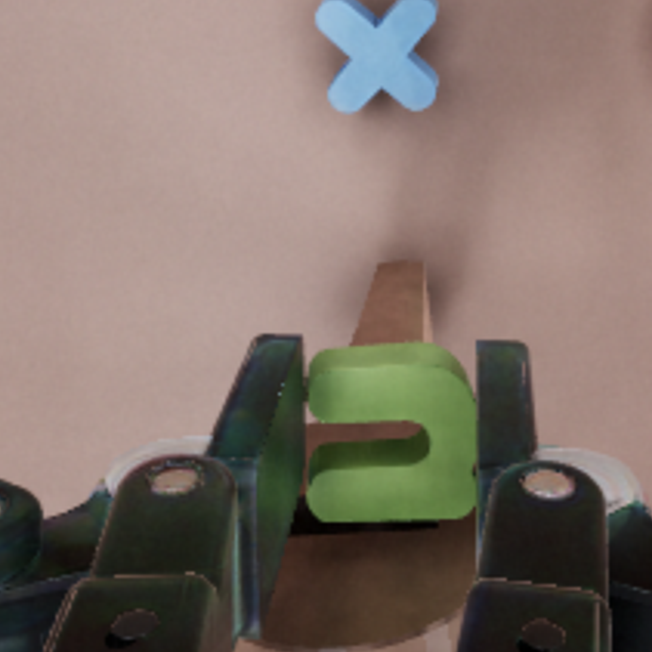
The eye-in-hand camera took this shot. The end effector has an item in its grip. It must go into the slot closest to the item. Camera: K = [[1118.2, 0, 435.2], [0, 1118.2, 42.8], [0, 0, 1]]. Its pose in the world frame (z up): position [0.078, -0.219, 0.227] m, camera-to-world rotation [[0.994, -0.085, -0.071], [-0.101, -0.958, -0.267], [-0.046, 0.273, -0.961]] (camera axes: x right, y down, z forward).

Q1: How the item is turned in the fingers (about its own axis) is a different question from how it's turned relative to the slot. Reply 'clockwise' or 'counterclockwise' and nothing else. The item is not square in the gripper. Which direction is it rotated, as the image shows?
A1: counterclockwise
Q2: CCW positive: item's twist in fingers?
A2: +6°
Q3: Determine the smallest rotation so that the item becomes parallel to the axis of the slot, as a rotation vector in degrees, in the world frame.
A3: [9, 0, 3]
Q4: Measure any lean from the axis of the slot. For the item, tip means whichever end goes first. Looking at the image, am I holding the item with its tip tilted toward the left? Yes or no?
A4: Yes
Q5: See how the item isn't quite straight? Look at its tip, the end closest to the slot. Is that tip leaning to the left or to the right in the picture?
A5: Left
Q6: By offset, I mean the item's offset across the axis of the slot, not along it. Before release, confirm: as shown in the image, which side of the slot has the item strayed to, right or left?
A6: Right
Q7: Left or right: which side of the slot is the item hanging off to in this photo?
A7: right
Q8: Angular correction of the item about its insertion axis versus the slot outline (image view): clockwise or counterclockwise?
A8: clockwise
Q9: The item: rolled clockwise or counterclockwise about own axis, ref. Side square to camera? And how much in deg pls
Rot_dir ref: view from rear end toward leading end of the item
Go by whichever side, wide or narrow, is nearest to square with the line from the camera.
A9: counterclockwise, 2°
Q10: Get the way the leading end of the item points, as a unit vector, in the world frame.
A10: [-0.05, -0.99, 0.16]
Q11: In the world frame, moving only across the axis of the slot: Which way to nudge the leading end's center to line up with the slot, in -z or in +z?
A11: -z
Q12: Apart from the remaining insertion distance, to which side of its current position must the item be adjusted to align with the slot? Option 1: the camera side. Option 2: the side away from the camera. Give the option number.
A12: 2
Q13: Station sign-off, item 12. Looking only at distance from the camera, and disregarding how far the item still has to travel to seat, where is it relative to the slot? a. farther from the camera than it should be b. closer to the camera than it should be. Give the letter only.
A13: b
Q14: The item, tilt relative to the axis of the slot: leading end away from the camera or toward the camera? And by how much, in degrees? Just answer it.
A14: toward, 8°
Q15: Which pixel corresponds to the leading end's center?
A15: [396, 509]
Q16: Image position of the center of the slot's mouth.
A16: [356, 512]
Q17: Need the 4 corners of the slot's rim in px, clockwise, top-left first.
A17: [279, 496], [440, 488], [437, 529], [268, 537]
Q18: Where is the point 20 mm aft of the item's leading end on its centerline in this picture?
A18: [390, 375]
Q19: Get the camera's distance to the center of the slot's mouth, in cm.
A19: 18.4 cm
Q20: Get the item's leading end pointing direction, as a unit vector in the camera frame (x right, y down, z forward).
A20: [0.04, 0.99, 0.12]
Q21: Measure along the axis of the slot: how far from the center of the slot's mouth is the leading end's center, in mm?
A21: 6 mm
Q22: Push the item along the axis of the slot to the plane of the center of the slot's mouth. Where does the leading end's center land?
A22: [401, 542]
